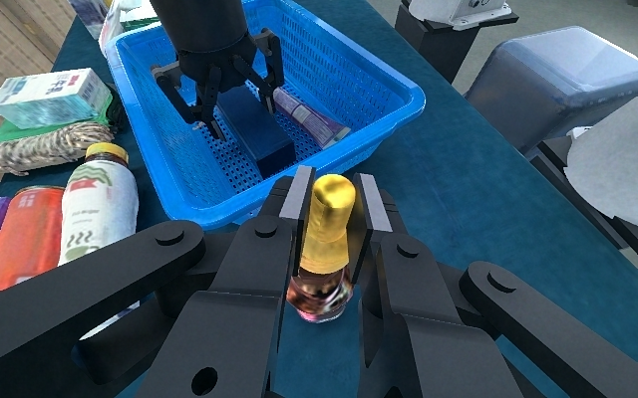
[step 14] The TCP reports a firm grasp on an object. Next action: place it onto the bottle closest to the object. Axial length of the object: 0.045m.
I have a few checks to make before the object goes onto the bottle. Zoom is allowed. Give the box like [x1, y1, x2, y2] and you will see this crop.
[260, 140, 420, 300]
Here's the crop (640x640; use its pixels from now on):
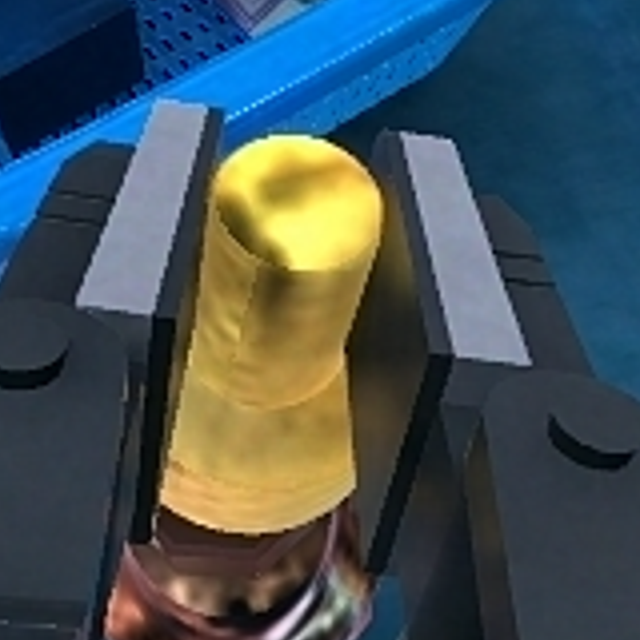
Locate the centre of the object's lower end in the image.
[245, 400]
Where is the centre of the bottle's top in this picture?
[219, 453]
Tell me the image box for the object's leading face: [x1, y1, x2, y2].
[109, 285, 378, 536]
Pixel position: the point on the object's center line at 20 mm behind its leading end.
[264, 329]
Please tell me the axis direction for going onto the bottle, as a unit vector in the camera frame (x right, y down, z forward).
[0.02, 0.50, 0.87]
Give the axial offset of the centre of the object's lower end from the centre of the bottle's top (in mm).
8.3
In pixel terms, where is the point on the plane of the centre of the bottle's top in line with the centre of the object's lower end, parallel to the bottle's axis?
[245, 421]
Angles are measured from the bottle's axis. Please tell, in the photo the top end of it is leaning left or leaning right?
right
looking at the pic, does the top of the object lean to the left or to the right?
right
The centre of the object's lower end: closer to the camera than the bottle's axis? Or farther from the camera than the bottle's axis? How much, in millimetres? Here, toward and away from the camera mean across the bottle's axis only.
4.2 mm farther
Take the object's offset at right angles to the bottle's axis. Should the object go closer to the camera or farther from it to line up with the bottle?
Closer
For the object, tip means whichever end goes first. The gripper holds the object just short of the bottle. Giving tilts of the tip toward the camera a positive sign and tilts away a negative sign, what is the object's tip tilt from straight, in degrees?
+3.5°
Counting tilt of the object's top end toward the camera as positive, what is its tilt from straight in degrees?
-3.5°
